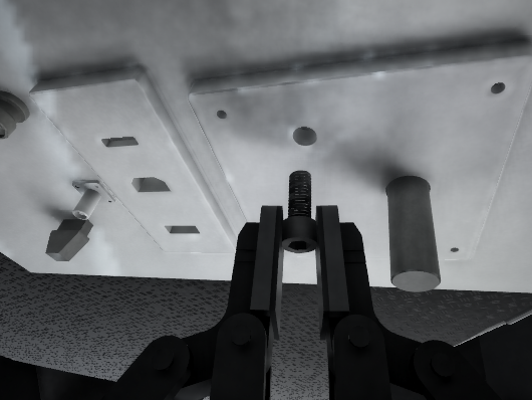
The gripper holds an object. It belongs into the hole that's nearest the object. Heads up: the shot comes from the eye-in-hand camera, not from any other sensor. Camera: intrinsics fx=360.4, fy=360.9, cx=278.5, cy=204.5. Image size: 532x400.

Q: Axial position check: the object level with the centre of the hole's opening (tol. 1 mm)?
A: No
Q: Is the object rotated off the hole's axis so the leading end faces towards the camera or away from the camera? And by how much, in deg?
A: Towards, 7°
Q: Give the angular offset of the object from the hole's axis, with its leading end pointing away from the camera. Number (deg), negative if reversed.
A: -7
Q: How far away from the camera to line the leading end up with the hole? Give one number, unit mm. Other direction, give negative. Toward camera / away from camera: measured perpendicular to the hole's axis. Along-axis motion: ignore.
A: -8.7
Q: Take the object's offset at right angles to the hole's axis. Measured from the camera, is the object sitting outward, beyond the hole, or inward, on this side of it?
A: Outward
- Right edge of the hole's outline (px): (316, 138)
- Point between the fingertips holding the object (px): (299, 238)
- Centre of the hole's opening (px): (304, 136)
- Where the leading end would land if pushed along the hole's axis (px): (303, 153)
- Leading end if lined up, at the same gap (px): (300, 159)
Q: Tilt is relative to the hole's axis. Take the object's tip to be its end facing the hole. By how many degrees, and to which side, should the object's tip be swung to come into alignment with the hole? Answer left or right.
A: 7 degrees, right
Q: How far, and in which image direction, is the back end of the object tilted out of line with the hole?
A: 7° to the right
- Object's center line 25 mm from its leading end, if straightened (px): (291, 231)
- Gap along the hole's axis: 12.2 mm
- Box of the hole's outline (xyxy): [292, 127, 316, 145]
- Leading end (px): (300, 176)
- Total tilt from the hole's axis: 9°
